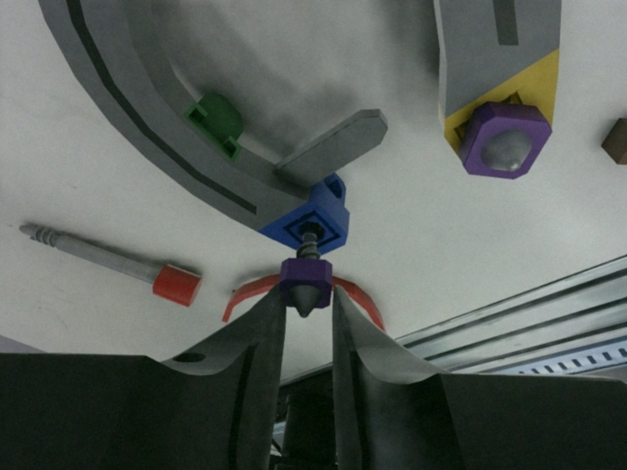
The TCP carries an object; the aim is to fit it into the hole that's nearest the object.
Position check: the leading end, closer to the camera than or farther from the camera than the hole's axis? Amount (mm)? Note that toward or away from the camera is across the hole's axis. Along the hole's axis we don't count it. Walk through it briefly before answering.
Leading end at (309, 233), hole at (311, 232)
Gap along the axis ≈ 0.5 mm
Pushed straight in, it lands at (310, 232)
Its miss has a component of 0.9 px farther from the camera
Scale that way ≈ 1.48 px/mm
Offset = 0.9 / 1.48 = 0.6 mm
Answer: Farther, 0.6 mm
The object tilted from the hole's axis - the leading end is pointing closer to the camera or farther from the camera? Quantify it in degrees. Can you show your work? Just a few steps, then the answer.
Leading end at (309, 233)
30 mm back along its center line: (306, 286)
If it were straight, that would be at (299, 284)
The difference has a component of 1.2 px farther from the camera
At about 1.42 px/mm, that's 1.2 / 1.42 = 0.8 mm
Its back end leans asin(0.8 / 30) = 2° that way, so its leading end points closer to the camera
Answer: Closer, 2°
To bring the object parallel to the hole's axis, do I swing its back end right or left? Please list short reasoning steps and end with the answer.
Leading end at (309, 233)
30 mm back along its center line: (306, 286)
If it were straight, that would be at (299, 284)
The difference has a component of 6.7 px right
At about 2.42 px/mm, that's 6.7 / 2.42 = 2.8 mm
Its back end leans asin(2.8 / 30) = 5° that way, so its leading end points left
Answer: Left
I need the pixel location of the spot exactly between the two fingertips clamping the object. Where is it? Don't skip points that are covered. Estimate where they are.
(306, 280)
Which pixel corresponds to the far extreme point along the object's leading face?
(309, 237)
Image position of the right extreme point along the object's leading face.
(316, 234)
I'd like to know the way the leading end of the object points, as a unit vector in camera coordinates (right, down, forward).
[0.05, -0.74, 0.68]
